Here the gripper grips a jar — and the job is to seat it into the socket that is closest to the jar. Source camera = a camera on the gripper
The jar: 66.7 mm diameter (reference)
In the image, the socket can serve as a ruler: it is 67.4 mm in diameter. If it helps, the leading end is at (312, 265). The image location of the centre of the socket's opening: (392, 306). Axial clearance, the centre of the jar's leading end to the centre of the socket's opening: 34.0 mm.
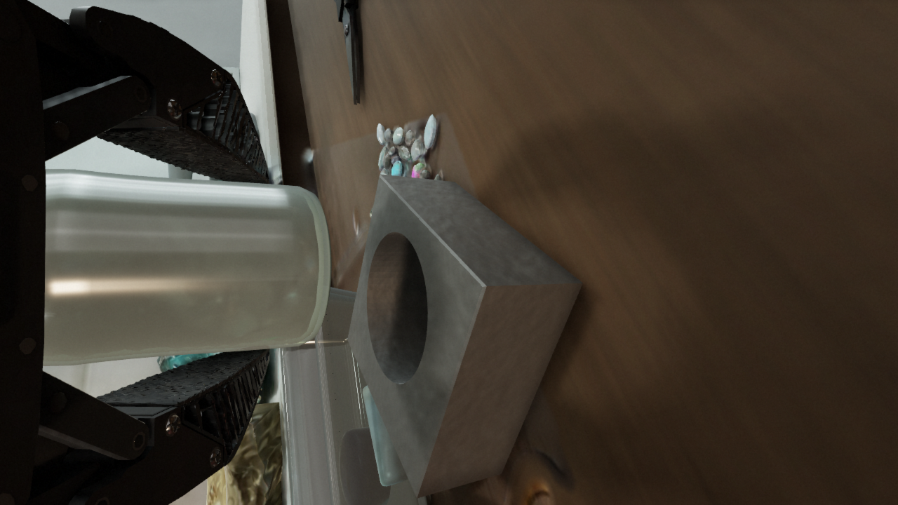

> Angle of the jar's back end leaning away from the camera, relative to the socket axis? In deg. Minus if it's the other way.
-1

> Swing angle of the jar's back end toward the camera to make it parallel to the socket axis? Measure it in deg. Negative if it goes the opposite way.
-1

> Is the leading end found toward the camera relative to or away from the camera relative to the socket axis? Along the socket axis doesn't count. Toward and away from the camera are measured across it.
Away

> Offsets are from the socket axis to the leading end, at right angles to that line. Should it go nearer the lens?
Yes

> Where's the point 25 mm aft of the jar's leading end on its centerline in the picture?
(249, 266)

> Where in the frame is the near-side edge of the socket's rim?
(427, 309)

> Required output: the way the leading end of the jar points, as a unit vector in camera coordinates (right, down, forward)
[0.85, 0.01, 0.53]

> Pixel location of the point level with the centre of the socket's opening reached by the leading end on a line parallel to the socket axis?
(386, 265)

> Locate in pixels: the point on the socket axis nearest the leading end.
(316, 310)

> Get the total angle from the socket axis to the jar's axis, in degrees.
1

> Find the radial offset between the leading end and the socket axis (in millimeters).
20
